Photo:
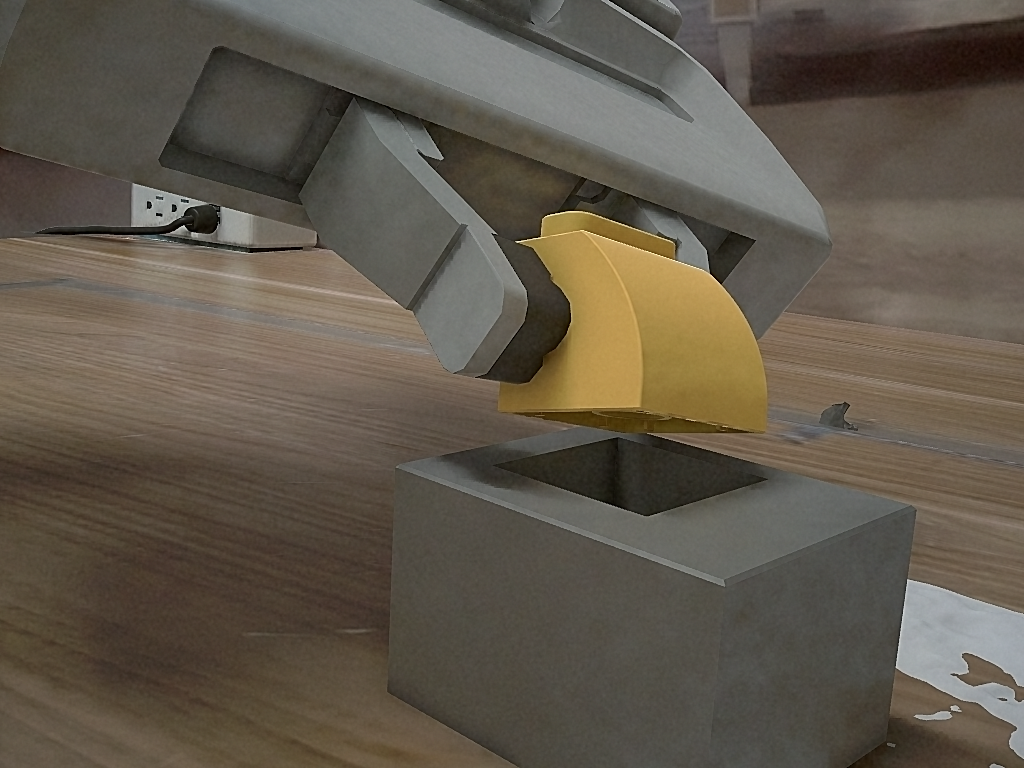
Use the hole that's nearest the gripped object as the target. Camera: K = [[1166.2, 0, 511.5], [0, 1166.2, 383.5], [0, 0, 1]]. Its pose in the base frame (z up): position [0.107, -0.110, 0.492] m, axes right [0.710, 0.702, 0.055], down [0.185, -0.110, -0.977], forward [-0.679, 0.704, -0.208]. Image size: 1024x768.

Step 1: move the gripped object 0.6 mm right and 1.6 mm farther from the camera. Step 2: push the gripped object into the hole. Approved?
Not yet. Tilt the gripped object's rear end 19° closer to the camera, pivoting on its bottom. Turn it 4° counterclockwise, as seen from its rear end. Then make that move, and push it straight in.
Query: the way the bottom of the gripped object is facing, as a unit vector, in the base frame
[0.20, -0.25, -0.95]
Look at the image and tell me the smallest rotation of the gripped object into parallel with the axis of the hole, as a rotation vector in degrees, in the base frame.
[15, 12, 0]
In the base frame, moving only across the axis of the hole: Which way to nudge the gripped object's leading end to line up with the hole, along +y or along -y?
+y
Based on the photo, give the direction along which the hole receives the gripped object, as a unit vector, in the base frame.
[0.00, 0.00, -1.00]
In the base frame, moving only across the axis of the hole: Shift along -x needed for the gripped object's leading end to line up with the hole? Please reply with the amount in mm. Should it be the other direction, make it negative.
0.5
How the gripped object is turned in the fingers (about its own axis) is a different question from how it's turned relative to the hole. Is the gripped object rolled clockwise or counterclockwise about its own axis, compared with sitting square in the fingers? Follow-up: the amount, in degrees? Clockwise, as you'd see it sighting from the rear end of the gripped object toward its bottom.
1° counterclockwise
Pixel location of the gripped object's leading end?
[631, 422]
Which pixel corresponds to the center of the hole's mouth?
[630, 472]
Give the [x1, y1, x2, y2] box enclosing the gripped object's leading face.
[496, 409, 767, 433]
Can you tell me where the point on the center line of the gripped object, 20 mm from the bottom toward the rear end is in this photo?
[639, 303]
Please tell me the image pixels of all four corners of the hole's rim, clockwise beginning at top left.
[491, 465], [617, 437], [769, 479], [646, 516]
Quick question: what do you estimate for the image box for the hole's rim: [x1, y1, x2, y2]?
[491, 437, 769, 516]
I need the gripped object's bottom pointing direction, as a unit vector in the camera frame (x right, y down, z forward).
[-0.09, 0.99, -0.12]
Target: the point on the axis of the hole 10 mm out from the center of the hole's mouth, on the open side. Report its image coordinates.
[635, 414]
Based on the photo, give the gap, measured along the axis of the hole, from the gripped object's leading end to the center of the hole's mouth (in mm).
8.9
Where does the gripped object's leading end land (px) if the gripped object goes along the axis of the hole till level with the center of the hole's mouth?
[626, 474]
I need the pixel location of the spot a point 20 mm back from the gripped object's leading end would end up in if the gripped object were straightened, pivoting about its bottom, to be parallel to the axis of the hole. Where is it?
[640, 302]
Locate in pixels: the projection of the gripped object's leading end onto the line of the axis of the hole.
[634, 420]
